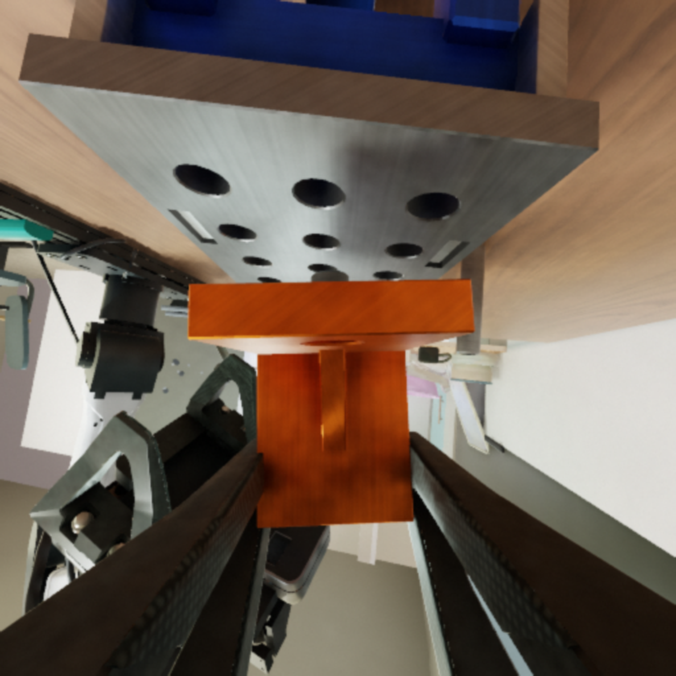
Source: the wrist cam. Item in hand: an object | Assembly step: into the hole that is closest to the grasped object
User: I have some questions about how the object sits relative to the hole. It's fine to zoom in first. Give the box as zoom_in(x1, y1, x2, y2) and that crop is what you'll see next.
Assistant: zoom_in(220, 200, 470, 450)
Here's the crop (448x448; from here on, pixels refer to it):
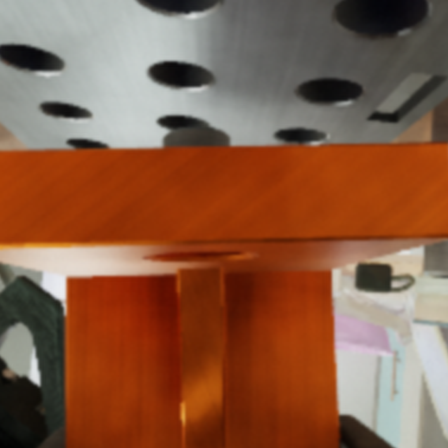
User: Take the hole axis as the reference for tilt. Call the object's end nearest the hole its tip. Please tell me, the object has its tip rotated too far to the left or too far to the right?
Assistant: Too far to the left.
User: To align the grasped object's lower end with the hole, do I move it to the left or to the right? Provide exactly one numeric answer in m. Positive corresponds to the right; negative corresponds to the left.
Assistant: -0.003
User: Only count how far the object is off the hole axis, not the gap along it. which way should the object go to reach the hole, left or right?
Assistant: left
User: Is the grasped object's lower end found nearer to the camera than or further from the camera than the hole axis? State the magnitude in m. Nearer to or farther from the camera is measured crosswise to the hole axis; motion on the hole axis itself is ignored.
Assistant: nearer, 0.007 m
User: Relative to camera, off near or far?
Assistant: Near
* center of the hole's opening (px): (181,76)
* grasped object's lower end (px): (196,136)
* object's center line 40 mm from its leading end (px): (203,414)
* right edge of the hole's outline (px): (214,81)
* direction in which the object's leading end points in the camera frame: [-0.03, -0.99, 0.10]
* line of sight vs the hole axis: 67°
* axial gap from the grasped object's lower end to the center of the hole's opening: 0.011 m
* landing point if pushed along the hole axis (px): (204,61)
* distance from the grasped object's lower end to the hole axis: 0.007 m
